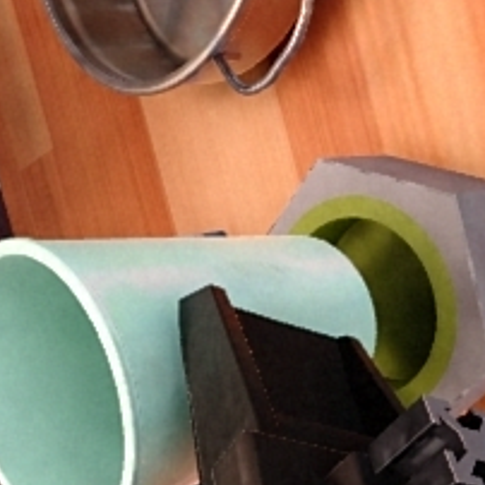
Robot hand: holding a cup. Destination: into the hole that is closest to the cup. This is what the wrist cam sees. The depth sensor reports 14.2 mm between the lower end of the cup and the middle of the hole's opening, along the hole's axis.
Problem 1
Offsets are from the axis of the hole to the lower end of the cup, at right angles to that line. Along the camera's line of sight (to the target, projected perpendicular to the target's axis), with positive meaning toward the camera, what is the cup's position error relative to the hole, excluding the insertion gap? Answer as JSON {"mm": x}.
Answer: {"mm": -2.4}
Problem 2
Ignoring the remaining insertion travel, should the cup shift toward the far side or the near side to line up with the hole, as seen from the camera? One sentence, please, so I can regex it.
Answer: It should shift toward the near side.
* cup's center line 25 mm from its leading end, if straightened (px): [225, 345]
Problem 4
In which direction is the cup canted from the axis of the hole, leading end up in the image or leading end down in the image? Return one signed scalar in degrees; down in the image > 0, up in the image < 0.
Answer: 1
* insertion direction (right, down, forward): [0.67, -0.22, 0.71]
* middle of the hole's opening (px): [355, 309]
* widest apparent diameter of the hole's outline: 183 px
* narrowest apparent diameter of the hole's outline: 147 px
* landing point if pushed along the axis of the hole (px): [346, 309]
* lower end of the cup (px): [307, 320]
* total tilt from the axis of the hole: 1°
